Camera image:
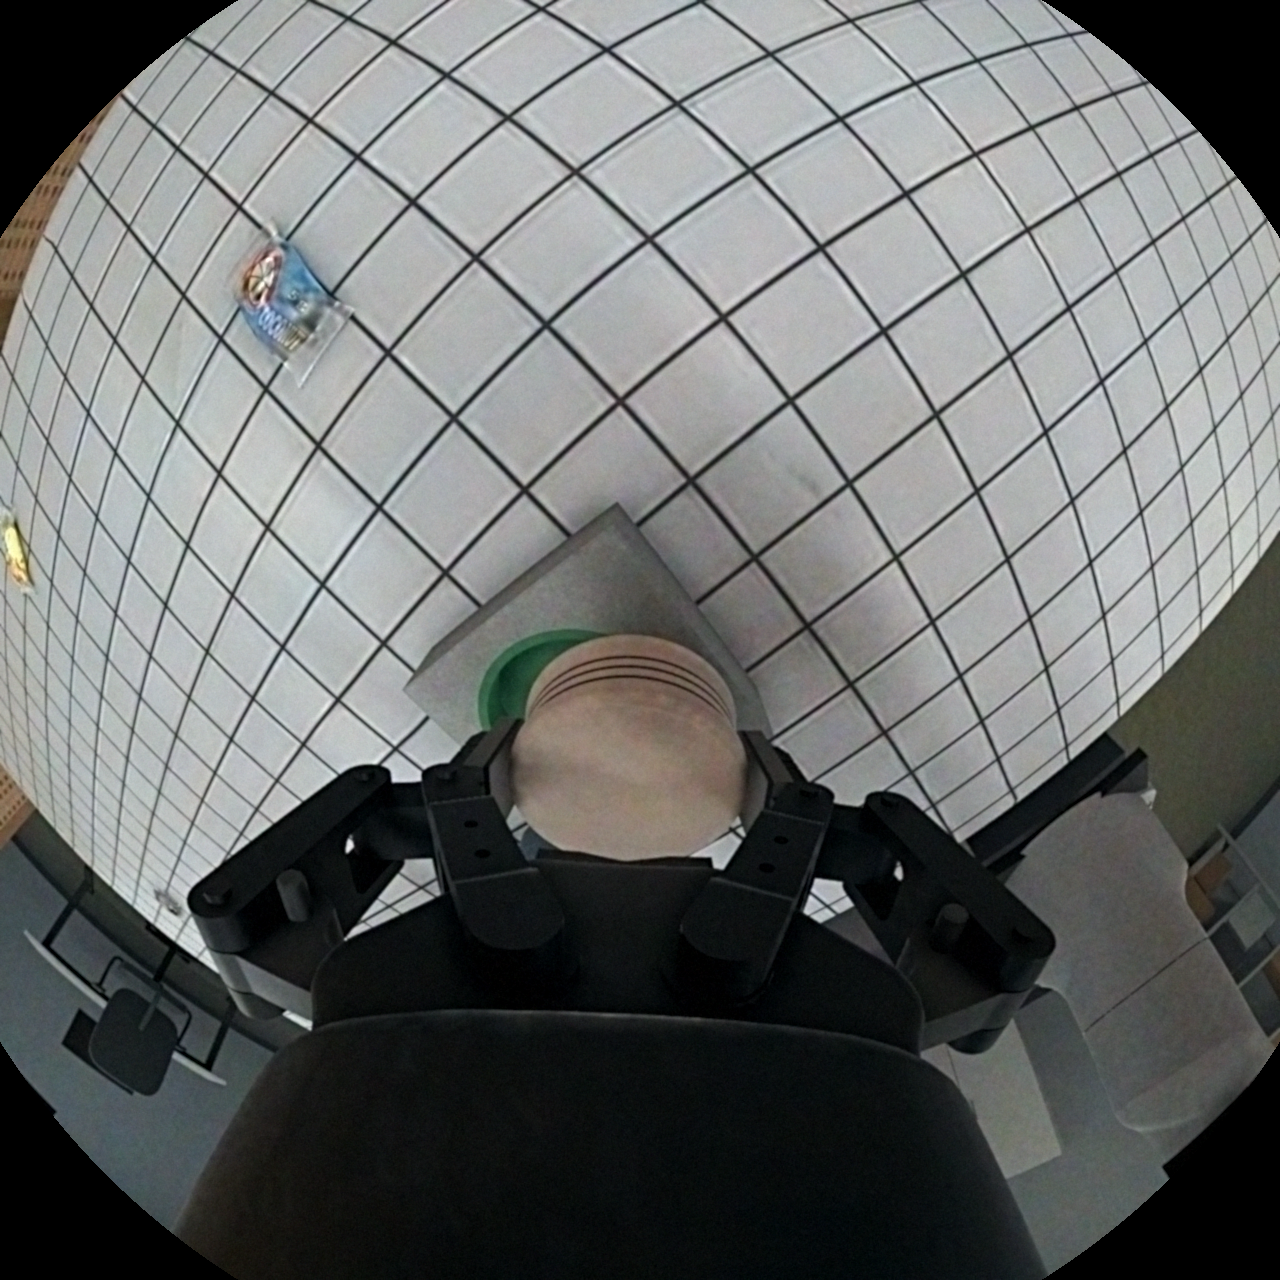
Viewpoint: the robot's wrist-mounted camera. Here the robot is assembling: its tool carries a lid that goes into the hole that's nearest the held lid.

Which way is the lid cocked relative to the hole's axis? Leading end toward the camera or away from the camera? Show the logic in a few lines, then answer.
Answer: If it were straight, the lid would be seen about 37° from end-on
It's seen about 39° from end-on
Its back end leans 39 - 37 = 2° away from the camera, so its leading end points toward the camera
So: Toward
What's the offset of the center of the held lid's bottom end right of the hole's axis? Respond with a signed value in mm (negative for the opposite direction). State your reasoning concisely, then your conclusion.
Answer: Leading end at x=630, y=726, hole at x=576, y=720
Gap along the axis ≈ 23.0 mm
Pushed straight in, it lands at x=631, y=686
Its miss has a component of 51.1 px right
Scale that way ≈ 2.83 px/mm
Offset = 51.1 / 2.83 = 18.1 mm
So: 18.1
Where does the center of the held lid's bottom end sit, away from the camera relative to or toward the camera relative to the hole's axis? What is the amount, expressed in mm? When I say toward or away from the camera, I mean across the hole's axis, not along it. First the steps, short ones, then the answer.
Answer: Leading end at x=630, y=726, hole at x=576, y=720
Gap along the axis ≈ 23.0 mm
Pushed straight in, it lands at x=631, y=686
Its miss has a component of 40.2 px toward the camera
Scale that way ≈ 2.33 px/mm
Offset = 40.2 / 2.33 = 17.3 mm
So: Toward, 17.3 mm
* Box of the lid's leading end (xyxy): [526, 634, 735, 798]
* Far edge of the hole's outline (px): x=572, y=786
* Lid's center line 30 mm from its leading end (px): x=627, y=796
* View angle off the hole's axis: 37 deg
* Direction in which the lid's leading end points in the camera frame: [0.01, -0.49, 0.87]
